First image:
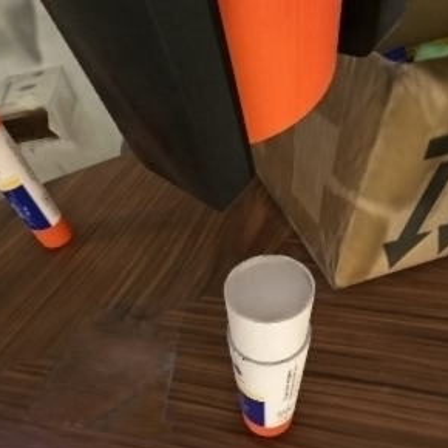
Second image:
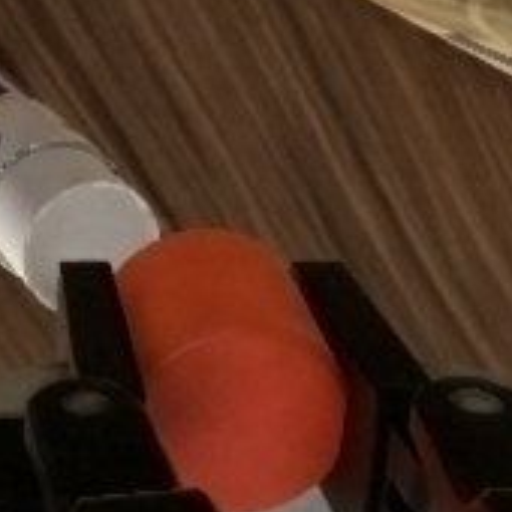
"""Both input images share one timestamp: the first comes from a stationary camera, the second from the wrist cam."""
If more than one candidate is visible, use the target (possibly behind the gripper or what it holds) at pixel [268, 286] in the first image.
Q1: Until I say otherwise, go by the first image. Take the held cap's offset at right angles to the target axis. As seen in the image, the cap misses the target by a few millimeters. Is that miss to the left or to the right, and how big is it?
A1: To the left, 4.0 mm
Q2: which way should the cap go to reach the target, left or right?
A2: right
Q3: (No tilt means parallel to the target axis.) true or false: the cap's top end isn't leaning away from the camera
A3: true
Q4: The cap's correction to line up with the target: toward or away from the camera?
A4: Toward
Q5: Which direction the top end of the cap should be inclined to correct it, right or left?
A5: It should be inclined to the right.
